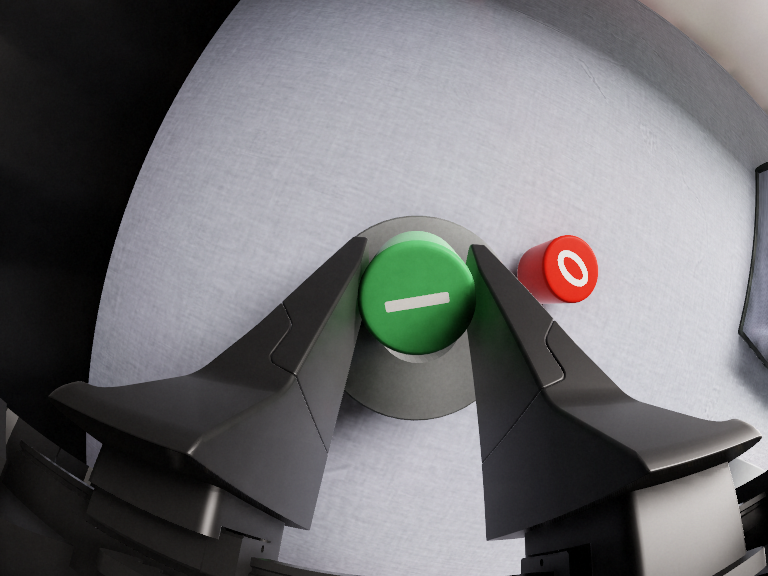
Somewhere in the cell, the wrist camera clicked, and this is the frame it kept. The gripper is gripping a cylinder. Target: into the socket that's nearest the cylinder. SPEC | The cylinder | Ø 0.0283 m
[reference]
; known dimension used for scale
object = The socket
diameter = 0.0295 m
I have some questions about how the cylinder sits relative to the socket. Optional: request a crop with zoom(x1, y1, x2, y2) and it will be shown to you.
zoom(270, 150, 520, 400)
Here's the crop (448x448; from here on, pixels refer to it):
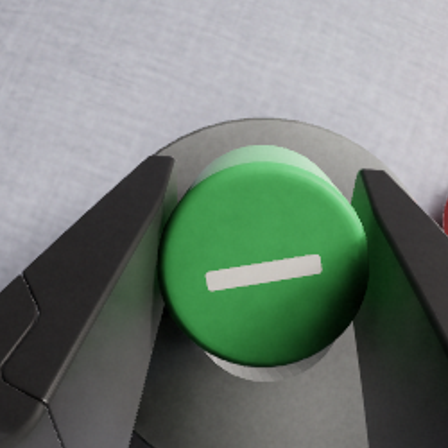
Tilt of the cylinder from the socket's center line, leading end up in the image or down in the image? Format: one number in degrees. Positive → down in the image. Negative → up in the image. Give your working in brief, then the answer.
Leading end at (261, 224)
20 mm back along its center line: (262, 254)
If it were straight, that would be at (275, 212)
The difference has a component of 40.9 px down in the image
At about 6.95 px/mm, that's 40.9 / 6.95 = 5.9 mm
Its rear end leans asin(5.9 / 20) = 17° that way, so its leading end points up in the image
=> -17
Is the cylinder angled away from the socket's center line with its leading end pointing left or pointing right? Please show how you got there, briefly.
Leading end at (261, 224)
20 mm back along its center line: (262, 254)
If it were straight, that would be at (275, 212)
The difference has a component of 12.0 px left
At about 6.91 px/mm, that's 12.0 / 6.91 = 1.7 mm
Its rear end leans asin(1.7 / 20) = 5° that way, so its leading end points right
=> Right
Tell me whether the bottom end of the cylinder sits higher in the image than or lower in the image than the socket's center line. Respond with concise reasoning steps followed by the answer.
Leading end at (261, 224), socket at (267, 303)
Gap along the axis ≈ 6.5 mm
Pushed straight in, it lands at (258, 227)
Its miss has a component of 75.7 px up in the image
Scale that way ≈ 5.37 px/mm
Offset = 75.7 / 5.37 = 14.1 mm
=> Higher
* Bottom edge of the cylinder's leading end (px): (261, 301)
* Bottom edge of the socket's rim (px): (267, 381)
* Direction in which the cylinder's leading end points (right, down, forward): [0.08, -0.25, 0.97]
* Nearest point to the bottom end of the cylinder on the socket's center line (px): (271, 305)
